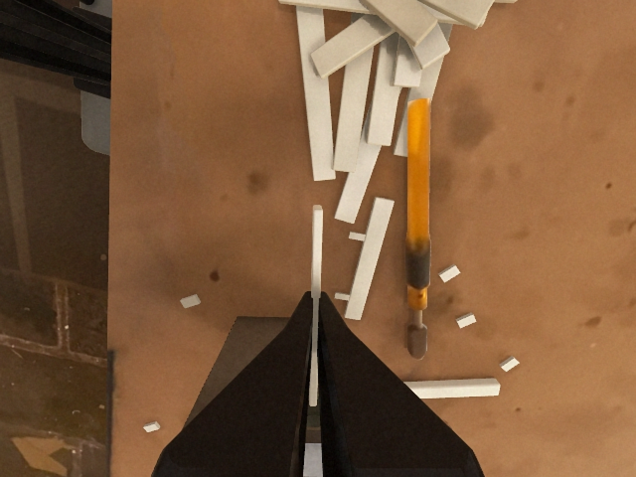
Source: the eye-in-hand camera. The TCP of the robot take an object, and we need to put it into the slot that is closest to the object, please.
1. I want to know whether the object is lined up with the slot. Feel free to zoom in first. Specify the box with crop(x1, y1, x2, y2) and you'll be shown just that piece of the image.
crop(230, 270, 380, 420)
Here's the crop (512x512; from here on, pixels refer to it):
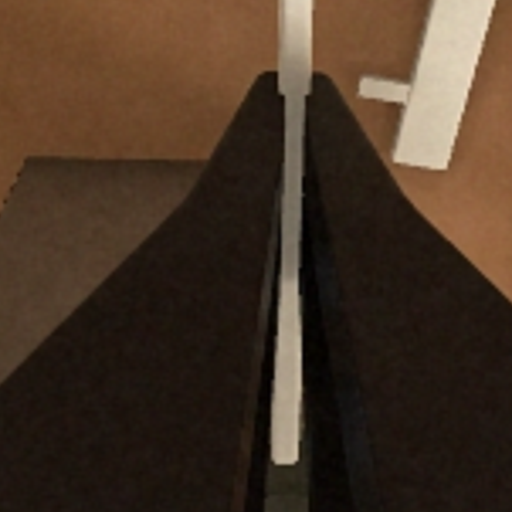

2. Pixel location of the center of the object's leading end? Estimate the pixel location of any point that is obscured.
(284, 428)

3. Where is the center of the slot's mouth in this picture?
(286, 478)

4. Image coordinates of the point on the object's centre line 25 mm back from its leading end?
(288, 267)

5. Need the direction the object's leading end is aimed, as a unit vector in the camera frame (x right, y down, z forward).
[-0.03, 0.96, 0.26]

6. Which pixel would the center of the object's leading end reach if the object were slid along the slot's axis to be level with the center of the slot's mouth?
(283, 480)

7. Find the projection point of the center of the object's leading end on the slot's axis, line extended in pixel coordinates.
(287, 427)

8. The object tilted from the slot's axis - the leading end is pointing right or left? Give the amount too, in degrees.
1° left

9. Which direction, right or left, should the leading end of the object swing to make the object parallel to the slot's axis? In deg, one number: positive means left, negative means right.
-1

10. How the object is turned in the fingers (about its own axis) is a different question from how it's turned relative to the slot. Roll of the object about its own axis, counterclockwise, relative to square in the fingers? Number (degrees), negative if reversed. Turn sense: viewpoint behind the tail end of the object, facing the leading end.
1

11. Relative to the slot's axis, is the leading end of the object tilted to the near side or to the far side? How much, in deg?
5° to the near side

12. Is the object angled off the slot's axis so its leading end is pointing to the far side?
No

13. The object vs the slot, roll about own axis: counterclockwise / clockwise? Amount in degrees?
3° counterclockwise

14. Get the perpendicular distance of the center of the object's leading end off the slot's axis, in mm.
0
